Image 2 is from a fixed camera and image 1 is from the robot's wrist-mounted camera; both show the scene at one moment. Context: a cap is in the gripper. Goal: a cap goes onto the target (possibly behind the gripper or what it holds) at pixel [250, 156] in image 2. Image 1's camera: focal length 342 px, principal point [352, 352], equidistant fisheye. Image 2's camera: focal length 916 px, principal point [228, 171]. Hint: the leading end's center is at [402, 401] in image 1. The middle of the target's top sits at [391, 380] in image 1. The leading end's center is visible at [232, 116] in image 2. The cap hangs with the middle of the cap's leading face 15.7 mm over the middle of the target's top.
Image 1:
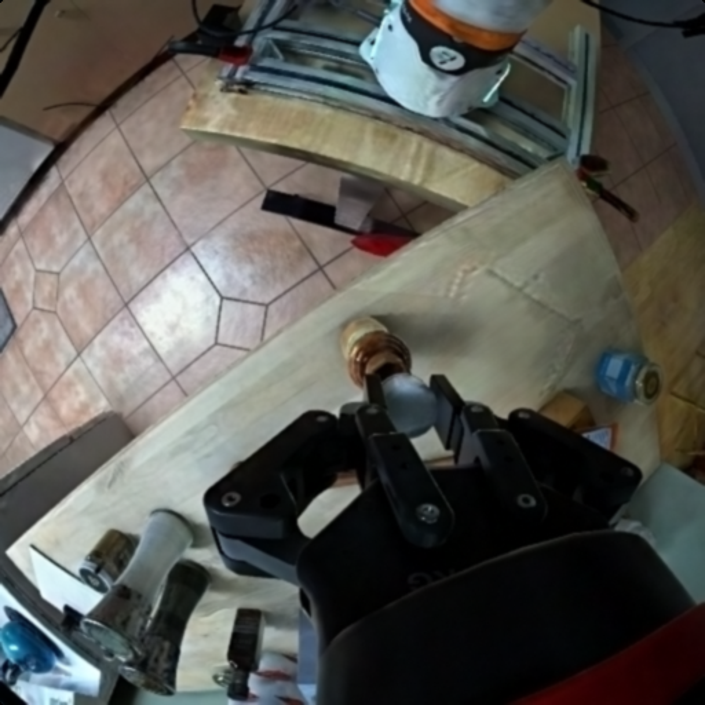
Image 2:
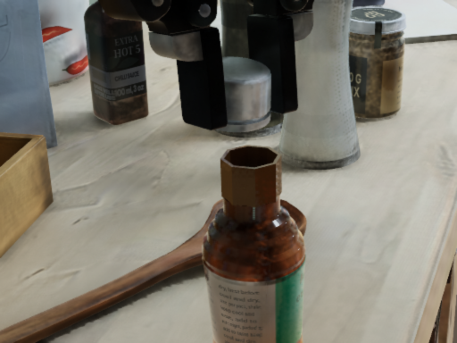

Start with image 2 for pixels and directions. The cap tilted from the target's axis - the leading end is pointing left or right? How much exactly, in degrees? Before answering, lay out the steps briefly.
Leading end at [232, 116]
20 mm back along its center line: [235, 68]
If it were straight, that would be at [231, 67]
The difference has a component of 4.5 px right
At about 2.61 px/mm, that's 4.5 / 2.61 = 1.7 mm
Its rear end leans asin(1.7 / 20) = 5° that way, so its leading end points left
Answer: left, 5 degrees

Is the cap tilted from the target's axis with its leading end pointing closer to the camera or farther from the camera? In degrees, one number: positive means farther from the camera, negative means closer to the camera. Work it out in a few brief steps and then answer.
Leading end at [232, 116]
20 mm back along its center line: [235, 68]
If it were straight, that would be at [231, 67]
The difference has a component of 1.0 px closer to the camera
At about 0.81 px/mm, that's 1.0 / 0.81 = 1.2 mm
Its rear end leans asin(1.2 / 20) = 3° that way, so its leading end points farther from the camera
Answer: 3

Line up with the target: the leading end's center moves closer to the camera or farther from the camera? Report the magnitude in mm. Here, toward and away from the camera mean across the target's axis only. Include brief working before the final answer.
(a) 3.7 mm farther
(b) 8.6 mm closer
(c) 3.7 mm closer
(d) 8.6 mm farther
Image 2: leading end at [232, 116], target at [250, 156]
Image 1: leading end at [402, 401], target at [391, 380]
Let g be the gap along the axis, d the offset away from image 2's camera, and s the offset to the right in image 2
s ≈ -6.7 mm
In image 2 it looks 15.9 mm out along the axis: 0.92 g + 0.4 d = 15.9
In image 1 it looks -1.1 mm across the axis (right is positive): -0.94 d - 0.35 s = -1.1
Solving: g = 15.7 mm, d = 3.7 mm
Answer: c

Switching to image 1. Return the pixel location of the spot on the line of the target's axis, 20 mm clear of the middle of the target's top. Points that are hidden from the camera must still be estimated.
[398, 391]

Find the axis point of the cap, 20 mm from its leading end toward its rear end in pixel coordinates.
[410, 411]

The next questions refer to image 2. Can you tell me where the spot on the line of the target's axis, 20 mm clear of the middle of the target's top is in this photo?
[249, 109]

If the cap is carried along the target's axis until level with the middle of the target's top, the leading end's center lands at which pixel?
[233, 153]

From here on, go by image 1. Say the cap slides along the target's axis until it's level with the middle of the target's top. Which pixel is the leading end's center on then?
[396, 392]

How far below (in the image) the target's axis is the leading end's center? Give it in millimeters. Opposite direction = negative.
6.9

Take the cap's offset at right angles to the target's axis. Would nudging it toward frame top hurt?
No
